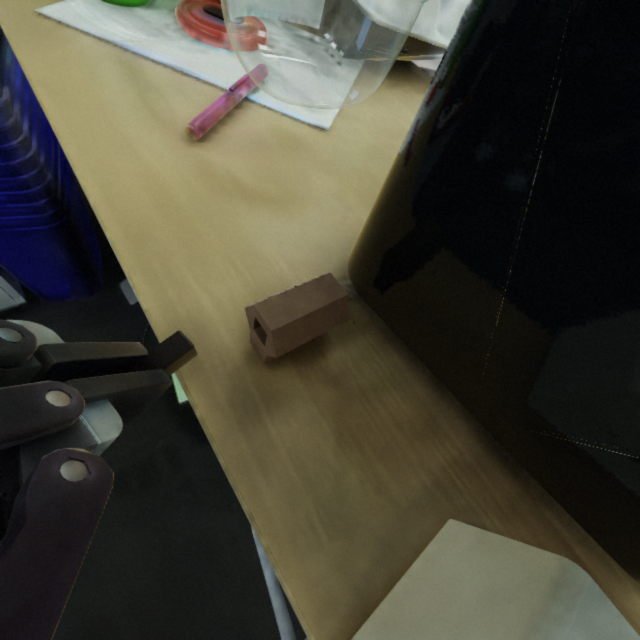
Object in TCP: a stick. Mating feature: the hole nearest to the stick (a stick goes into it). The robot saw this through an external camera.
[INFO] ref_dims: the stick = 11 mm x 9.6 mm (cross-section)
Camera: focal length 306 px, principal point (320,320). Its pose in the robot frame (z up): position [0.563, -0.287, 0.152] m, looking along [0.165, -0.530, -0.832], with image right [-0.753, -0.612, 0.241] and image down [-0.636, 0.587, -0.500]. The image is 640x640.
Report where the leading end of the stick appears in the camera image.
(189,341)
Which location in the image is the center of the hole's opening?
(259,331)
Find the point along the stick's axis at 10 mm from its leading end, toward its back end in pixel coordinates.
(167,357)
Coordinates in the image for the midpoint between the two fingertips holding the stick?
(140,379)
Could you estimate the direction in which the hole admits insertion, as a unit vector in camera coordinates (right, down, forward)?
[0.79, -0.40, 0.47]
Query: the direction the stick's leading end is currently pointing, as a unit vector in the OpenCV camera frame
[0.68, -0.60, 0.42]
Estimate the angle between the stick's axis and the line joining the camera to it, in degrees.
85
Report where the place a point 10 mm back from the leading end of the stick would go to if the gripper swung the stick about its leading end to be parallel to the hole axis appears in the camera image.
(164,352)
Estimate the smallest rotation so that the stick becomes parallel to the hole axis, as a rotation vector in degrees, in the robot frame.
[6, -2, -12]
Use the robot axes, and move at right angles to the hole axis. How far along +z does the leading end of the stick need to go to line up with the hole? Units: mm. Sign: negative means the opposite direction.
-7.3
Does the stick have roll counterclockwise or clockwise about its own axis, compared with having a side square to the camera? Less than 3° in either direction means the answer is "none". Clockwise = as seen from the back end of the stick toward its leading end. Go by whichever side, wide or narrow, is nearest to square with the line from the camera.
Counterclockwise
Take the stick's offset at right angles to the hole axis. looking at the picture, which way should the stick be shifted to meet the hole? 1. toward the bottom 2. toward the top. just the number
1
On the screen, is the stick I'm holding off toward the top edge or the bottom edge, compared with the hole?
top
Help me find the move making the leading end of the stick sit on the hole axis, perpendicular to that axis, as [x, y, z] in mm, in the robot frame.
[-5.9, 1.6, -7.3]
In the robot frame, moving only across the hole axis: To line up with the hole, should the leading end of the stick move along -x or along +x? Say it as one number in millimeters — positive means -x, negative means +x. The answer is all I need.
+5.9
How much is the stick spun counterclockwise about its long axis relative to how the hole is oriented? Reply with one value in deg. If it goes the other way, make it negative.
-3
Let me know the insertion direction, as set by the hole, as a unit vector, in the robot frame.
[-0.27, -0.96, 0.00]
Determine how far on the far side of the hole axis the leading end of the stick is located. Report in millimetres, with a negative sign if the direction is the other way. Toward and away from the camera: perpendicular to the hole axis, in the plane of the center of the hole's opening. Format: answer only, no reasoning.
-4.0
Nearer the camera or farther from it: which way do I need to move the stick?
Farther from it.
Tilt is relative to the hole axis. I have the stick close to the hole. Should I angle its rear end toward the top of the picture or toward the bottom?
Top
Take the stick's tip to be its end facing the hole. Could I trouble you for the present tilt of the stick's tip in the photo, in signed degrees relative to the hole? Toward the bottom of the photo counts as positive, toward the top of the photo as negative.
-14°
